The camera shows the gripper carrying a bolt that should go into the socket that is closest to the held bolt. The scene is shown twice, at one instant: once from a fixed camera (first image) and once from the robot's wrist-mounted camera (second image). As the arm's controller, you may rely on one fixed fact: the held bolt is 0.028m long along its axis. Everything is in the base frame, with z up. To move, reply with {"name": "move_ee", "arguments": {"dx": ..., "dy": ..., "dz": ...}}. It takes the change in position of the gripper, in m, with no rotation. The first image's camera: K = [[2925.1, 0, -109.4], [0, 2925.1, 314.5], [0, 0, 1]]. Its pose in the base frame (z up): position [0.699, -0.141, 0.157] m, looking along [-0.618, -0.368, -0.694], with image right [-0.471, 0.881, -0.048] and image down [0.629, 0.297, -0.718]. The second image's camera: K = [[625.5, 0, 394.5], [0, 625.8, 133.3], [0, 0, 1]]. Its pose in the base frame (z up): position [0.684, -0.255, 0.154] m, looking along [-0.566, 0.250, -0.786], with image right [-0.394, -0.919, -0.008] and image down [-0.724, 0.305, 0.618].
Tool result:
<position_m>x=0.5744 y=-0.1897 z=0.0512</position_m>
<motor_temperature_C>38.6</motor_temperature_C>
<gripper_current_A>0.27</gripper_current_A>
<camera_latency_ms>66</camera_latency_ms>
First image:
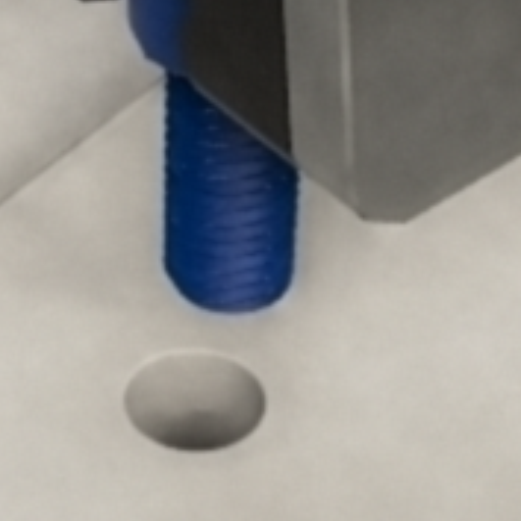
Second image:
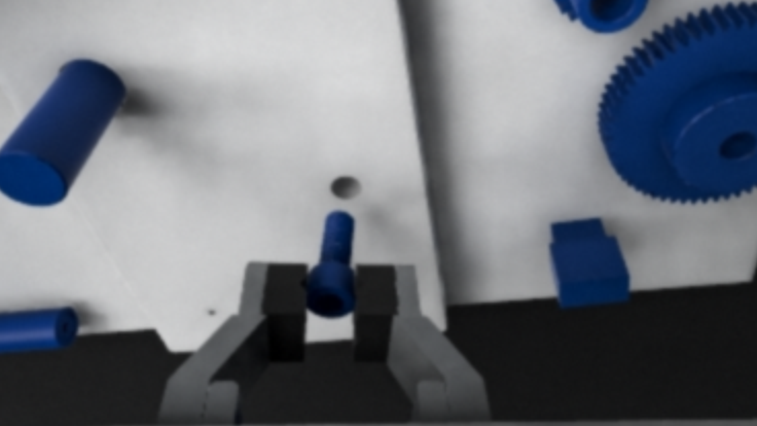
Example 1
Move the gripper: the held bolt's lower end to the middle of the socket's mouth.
{"name": "move_ee", "arguments": {"dx": 0.0010, "dy": -0.0015, "dz": -0.0113}}

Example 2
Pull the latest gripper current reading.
0.27 A
